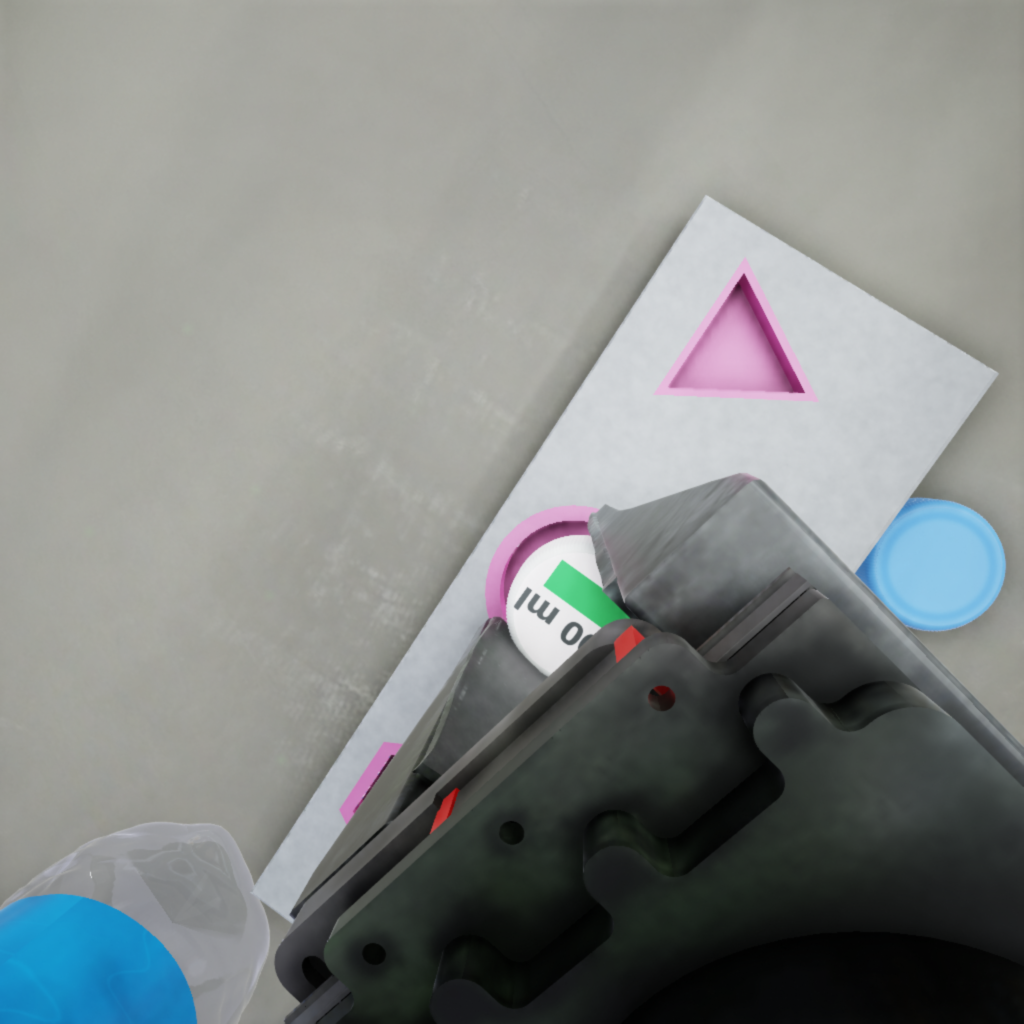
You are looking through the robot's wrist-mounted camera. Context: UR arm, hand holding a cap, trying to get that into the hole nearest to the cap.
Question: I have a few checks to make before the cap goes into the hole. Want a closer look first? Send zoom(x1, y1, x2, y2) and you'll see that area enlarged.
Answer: zoom(450, 510, 730, 790)
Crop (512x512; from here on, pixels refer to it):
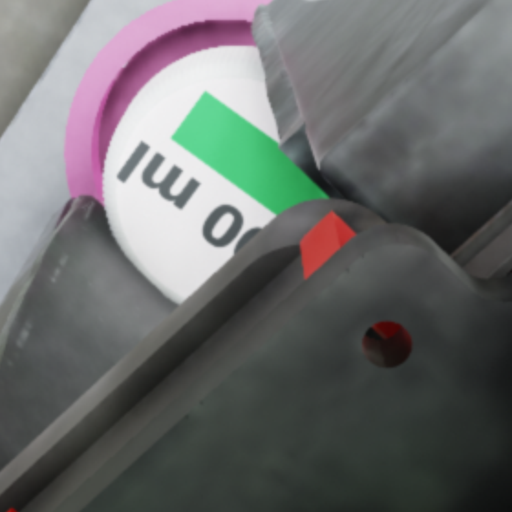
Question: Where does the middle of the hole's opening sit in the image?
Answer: (226,155)
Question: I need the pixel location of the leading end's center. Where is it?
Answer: (239,171)
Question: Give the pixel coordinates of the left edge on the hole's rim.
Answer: (91,152)
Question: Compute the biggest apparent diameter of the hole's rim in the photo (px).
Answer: 275
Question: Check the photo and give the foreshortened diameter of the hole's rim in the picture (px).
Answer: 268
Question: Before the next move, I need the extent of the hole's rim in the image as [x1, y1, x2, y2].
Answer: [91, 19, 364, 289]
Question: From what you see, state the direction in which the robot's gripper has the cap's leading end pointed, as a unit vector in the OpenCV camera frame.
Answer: [0.15, -0.10, 0.98]
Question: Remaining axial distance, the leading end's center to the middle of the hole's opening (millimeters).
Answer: Can't tell exactly when looking along the axis: roughly 0 to 18 mm. A side view would settle it.
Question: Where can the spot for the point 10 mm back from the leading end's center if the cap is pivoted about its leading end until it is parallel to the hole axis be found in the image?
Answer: (237,185)
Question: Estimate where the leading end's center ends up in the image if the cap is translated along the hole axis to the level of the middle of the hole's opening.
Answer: (241,157)
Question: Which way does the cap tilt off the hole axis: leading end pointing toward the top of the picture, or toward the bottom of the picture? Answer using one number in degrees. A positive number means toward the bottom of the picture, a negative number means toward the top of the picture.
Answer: -3.2
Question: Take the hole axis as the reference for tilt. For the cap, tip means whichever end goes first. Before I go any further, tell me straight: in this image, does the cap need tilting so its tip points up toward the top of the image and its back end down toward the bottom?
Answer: No
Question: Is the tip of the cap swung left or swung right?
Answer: It's swung right.
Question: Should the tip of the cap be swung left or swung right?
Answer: It should be swung left.
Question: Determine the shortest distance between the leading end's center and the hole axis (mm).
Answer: 2.1
